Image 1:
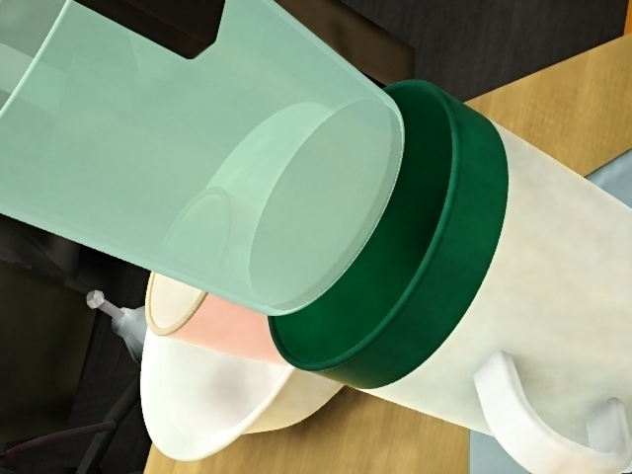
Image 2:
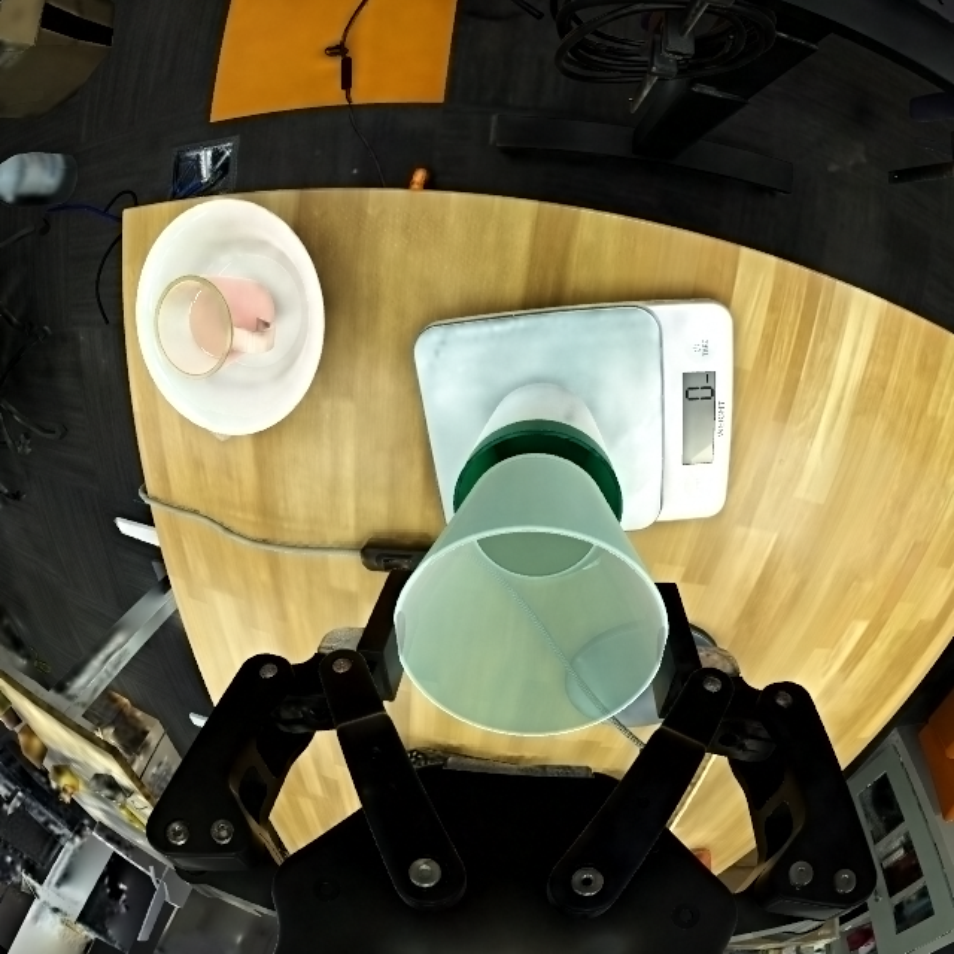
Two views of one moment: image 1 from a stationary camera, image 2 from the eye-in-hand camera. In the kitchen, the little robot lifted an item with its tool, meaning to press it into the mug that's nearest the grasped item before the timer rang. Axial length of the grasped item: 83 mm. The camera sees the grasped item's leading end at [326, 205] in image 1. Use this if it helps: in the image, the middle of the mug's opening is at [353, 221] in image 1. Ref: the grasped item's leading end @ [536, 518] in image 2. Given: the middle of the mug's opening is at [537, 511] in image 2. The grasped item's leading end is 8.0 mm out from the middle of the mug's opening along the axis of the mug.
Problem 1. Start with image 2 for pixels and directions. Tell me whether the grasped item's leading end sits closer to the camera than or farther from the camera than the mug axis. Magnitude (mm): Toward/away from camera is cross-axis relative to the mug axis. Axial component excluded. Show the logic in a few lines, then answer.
Image 2: leading end at [536, 518], mug at [537, 511]
Image 1: leading end at [326, 205], mug at [353, 221]
Let g be the gap along the axis, d the offset away from image 2's camera, and s the offset to the right in image 2
s ≈ -0.4 mm
In image 2 it looks 3.1 mm out along the axis: 0.49 g + 0.87 d = 3.1
In image 1 it looks 7.5 mm out along the axis: 0.88 g - 0.24 d - 0.4 s = 7.5
Solving: g = 8.1 mm, d = -1.0 mm
Final answer: 1.0 mm closer
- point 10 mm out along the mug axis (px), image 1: [319, 205]
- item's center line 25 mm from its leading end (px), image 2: [534, 548]
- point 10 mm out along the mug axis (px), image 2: [536, 523]
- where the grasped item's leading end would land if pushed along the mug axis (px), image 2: [536, 509]
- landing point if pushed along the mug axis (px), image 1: [353, 218]
